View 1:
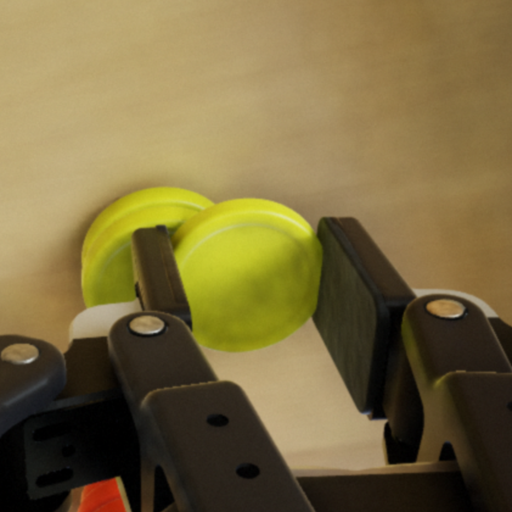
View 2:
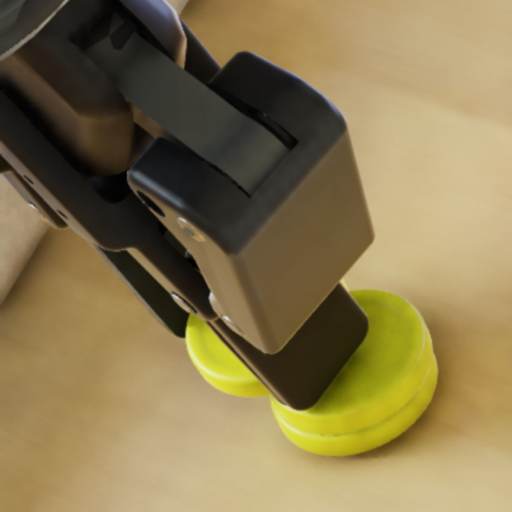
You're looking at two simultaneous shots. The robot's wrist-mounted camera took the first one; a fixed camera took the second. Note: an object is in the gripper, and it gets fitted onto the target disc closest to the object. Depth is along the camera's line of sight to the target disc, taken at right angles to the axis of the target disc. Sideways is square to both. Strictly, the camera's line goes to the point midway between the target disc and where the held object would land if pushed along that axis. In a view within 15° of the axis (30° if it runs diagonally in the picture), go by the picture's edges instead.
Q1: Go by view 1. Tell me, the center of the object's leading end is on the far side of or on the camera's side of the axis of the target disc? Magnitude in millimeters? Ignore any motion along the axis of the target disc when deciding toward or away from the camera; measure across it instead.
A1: Camera's side, 0.3 mm
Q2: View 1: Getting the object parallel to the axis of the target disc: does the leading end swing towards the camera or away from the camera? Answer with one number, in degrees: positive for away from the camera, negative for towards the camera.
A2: -6.3
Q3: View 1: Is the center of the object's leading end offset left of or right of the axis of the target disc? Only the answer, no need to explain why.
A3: Right
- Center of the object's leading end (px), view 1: (239, 271)
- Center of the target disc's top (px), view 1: (162, 288)
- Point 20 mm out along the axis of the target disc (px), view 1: (176, 354)
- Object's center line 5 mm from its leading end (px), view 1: (243, 284)
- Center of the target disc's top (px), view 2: (342, 350)
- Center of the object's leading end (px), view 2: (274, 329)
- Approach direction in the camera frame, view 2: [0.29, 0.69, 0.67]
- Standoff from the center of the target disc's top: 1.8 mm
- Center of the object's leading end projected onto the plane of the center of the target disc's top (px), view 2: (277, 335)
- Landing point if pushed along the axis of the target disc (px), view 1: (237, 265)
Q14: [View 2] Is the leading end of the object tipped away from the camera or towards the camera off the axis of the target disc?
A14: Away
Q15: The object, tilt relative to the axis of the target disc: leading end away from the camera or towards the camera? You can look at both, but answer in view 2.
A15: Away
